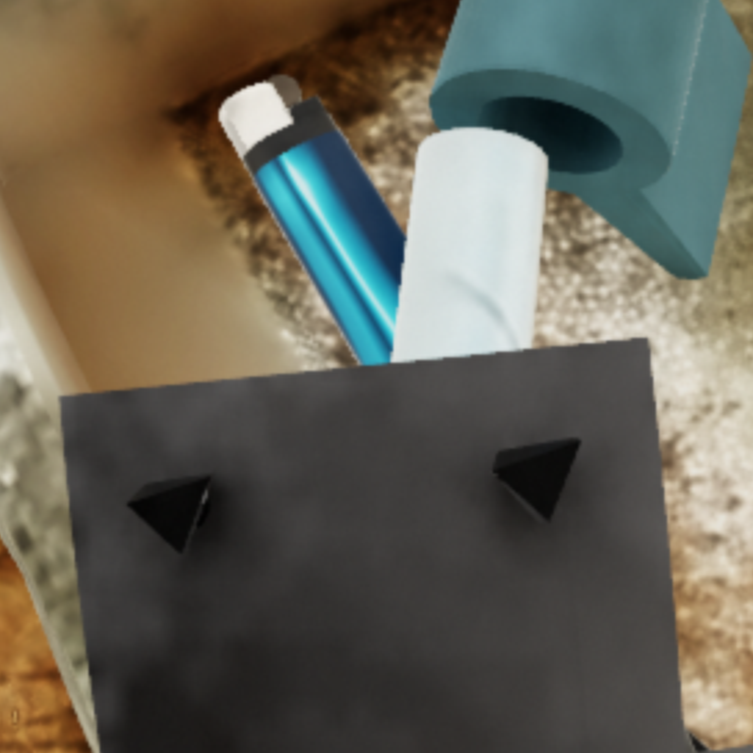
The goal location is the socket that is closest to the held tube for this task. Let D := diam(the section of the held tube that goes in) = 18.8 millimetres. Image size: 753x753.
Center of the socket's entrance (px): (548, 136)
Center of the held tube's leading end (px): (483, 155)
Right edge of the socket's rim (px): (622, 158)
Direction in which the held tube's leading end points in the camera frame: [0.11, -0.96, 0.26]
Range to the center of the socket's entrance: 17.4 cm
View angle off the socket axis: 63°
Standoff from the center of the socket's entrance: 4.0 mm
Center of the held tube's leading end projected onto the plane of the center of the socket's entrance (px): (490, 131)

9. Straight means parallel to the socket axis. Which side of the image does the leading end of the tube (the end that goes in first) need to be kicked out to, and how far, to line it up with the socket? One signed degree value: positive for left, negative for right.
-10°

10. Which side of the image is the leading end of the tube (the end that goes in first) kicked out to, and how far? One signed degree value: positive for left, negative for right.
10°

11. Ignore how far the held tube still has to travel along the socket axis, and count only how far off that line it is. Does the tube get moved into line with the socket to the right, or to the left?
right

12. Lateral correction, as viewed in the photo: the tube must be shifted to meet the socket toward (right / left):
Right

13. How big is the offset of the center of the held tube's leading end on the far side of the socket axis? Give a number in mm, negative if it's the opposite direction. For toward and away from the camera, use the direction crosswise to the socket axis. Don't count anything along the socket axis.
3.8

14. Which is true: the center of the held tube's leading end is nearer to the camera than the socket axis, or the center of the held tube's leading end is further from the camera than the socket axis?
Further

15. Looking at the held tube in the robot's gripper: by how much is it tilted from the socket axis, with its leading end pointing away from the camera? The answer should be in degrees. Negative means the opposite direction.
0
